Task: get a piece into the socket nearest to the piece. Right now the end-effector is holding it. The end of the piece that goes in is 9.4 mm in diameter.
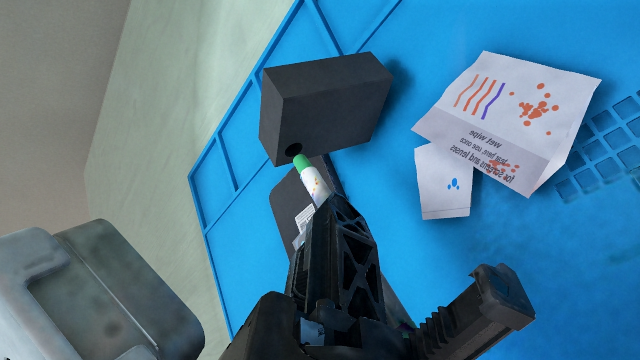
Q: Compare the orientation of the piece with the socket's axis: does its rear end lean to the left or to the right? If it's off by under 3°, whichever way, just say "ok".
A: ok

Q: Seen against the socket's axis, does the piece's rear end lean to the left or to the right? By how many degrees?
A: 0°
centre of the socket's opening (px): [293, 149]
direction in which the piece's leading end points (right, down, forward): [-0.42, -0.67, 0.61]

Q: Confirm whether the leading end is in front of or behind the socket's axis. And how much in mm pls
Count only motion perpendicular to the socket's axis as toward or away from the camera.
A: in front, 3.6 mm

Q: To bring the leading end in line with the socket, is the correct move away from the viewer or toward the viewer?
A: away
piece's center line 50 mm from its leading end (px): [342, 230]
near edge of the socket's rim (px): [290, 144]
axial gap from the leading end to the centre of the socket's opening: 9.1 mm

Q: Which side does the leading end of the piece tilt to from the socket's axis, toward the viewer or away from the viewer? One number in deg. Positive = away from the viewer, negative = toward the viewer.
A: 8

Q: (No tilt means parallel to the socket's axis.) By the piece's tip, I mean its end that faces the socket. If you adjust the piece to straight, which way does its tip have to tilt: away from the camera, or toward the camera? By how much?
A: Toward the camera, 8 degrees
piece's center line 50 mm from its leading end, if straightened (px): [345, 235]
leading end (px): [298, 158]
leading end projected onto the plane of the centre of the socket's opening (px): [291, 146]
